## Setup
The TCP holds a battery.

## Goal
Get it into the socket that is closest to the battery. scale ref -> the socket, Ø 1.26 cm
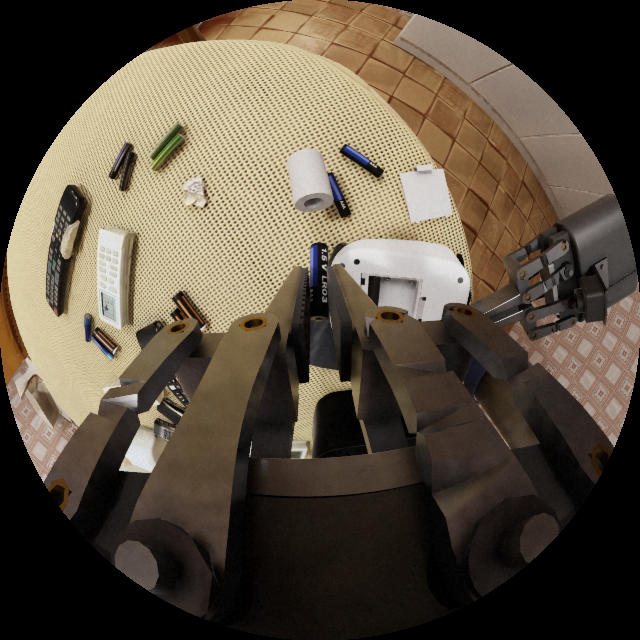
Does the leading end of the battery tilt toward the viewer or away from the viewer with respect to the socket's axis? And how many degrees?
away, 15 deg
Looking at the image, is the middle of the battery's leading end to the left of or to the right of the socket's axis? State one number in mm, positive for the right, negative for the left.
-2
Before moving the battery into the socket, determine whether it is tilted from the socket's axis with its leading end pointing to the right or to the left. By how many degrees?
right, 9 deg
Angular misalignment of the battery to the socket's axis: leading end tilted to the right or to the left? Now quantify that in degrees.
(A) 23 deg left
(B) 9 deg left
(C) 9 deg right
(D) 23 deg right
C
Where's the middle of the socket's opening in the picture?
(314, 203)
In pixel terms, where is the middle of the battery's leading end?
(319, 246)
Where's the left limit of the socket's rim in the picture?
(304, 205)
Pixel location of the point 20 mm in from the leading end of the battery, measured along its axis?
(319, 277)
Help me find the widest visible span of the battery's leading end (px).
18 px
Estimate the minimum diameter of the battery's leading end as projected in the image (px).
10 px
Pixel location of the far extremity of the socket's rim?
(315, 207)
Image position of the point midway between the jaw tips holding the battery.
(318, 286)
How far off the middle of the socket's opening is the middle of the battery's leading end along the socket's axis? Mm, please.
30 mm
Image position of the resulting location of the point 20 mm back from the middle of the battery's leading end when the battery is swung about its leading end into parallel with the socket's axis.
(325, 279)
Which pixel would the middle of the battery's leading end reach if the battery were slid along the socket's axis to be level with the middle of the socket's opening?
(310, 203)
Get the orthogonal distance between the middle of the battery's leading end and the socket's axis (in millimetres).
2 mm
